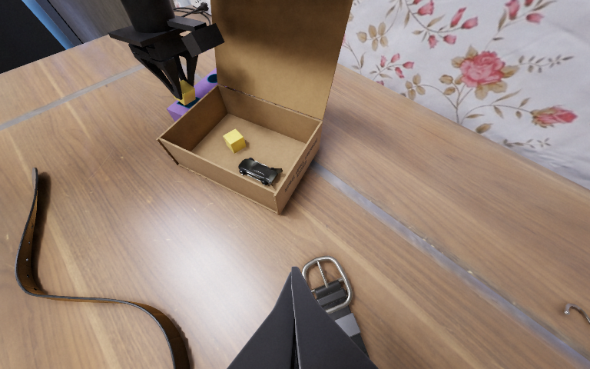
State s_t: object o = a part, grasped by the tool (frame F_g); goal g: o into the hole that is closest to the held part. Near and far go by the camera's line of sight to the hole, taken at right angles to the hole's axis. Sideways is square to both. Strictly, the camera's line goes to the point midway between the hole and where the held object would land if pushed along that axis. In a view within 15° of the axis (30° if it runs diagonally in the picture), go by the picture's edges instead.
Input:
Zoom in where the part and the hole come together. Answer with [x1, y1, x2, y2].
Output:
[120, 40, 220, 140]
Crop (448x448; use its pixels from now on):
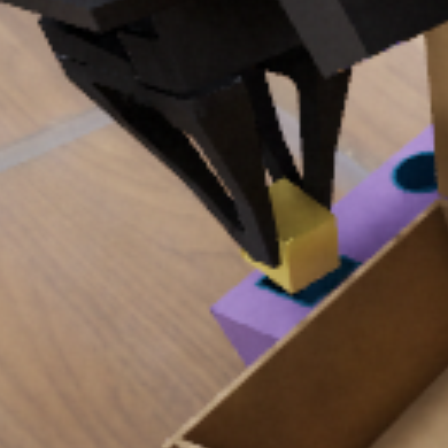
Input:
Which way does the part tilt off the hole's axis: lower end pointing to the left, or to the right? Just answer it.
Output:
left
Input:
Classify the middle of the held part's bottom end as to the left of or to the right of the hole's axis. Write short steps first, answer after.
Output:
Lower end at (291, 262), hole at (308, 273)
Gap along the axis ≈ 8.3 mm
Pushed straight in, it lands at (300, 279)
Its miss has a component of 9.1 px to the left
Scale that way ≈ 2.52 px/mm
Offset = 9.1 / 2.52 = 3.6 mm
Final answer: left
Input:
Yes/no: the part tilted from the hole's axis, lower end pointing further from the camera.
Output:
yes
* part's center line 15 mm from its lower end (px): (288, 232)
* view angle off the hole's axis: 56 deg
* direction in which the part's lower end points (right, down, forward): [-0.34, 0.45, 0.83]
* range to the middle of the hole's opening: 46.7 cm
